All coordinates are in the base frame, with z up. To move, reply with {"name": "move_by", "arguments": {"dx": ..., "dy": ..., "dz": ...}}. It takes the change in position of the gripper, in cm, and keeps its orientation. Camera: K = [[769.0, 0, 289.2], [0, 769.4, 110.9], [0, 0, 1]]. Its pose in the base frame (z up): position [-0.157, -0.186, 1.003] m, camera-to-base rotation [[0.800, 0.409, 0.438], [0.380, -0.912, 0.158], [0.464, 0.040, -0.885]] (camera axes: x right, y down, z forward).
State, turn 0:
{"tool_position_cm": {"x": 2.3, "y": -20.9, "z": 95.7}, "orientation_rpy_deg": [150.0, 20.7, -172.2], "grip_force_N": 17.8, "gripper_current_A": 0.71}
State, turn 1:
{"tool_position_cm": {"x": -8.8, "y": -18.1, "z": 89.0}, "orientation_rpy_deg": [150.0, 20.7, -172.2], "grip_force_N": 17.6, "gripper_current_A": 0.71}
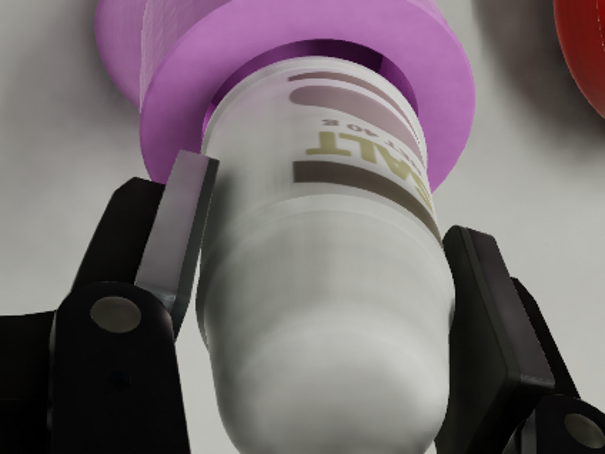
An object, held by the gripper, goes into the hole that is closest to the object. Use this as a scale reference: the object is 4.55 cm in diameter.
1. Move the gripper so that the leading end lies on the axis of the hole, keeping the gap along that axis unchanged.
{"name": "move_by", "arguments": {"dx": 0.1, "dy": 0.0, "dz": 0.0}}
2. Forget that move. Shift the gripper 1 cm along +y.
{"name": "move_by", "arguments": {"dx": 0.0, "dy": 1.0, "dz": 0.0}}
